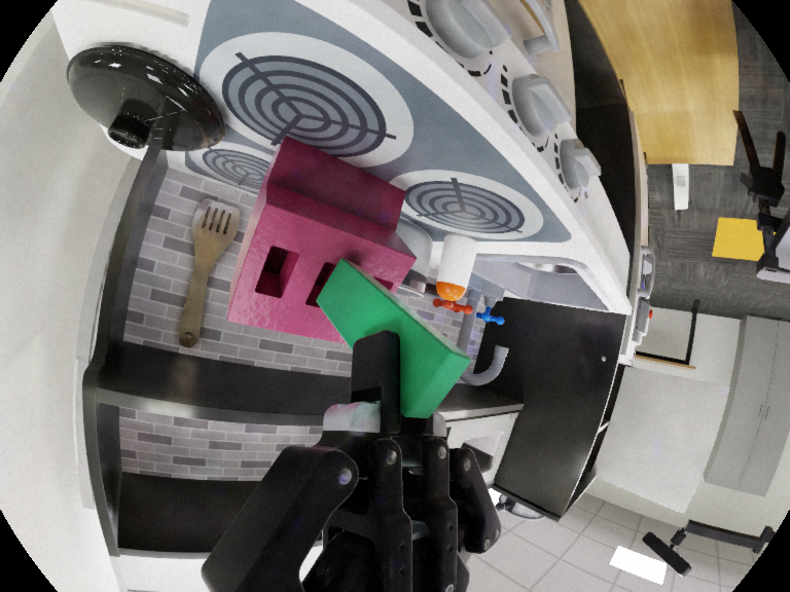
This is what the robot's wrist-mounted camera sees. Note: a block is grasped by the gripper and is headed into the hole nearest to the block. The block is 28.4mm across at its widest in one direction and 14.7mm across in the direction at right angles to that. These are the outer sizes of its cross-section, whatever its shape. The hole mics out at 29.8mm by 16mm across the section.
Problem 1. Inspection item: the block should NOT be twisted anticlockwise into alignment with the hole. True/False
False
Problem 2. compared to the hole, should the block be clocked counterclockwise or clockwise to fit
counterclockwise
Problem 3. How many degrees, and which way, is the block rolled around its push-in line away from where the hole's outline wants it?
11° clockwise.
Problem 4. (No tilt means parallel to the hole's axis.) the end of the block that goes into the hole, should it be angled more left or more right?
right
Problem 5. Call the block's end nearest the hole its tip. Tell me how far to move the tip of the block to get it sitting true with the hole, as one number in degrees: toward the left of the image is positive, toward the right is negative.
-12°
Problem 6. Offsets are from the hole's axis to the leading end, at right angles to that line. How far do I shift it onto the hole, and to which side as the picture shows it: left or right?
6 mm to the left
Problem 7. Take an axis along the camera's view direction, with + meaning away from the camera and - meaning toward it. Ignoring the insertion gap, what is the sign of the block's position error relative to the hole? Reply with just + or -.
-
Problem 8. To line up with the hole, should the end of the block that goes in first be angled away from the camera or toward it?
toward
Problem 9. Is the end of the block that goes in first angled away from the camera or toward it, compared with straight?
away
